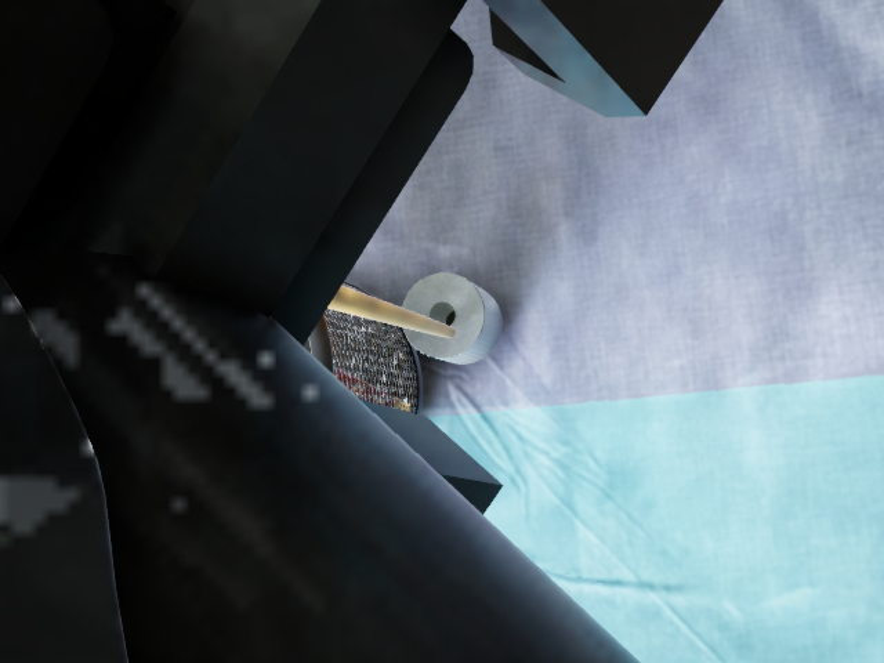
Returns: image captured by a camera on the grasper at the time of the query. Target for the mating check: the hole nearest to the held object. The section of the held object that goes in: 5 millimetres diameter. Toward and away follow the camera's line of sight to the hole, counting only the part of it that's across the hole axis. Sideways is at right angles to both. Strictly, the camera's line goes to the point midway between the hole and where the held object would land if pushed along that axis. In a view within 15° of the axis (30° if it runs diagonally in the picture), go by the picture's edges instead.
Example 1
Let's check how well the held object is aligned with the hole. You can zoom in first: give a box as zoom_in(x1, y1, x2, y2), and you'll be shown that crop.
zoom_in(390, 250, 530, 390)
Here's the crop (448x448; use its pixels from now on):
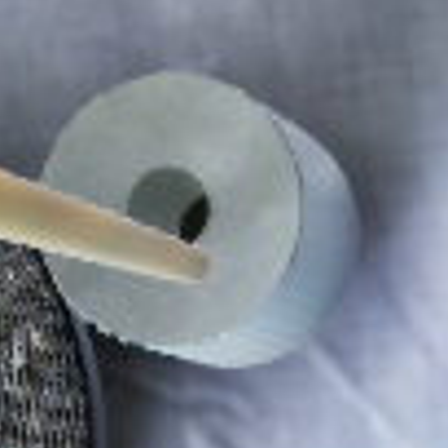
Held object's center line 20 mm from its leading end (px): (108, 238)
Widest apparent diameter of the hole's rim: 87 px
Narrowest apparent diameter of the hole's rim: 82 px
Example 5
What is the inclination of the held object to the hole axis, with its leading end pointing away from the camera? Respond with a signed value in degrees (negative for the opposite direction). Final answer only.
-11.0
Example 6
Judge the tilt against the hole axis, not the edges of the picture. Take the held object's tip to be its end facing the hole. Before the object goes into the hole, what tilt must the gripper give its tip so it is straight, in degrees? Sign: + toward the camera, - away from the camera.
-11.0°
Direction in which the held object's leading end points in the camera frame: [0.43, 0.13, 0.89]
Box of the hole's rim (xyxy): [126, 166, 209, 252]
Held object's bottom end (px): (196, 266)
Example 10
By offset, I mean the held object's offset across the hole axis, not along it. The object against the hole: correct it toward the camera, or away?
away
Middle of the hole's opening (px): (168, 209)
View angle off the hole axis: 15.9°
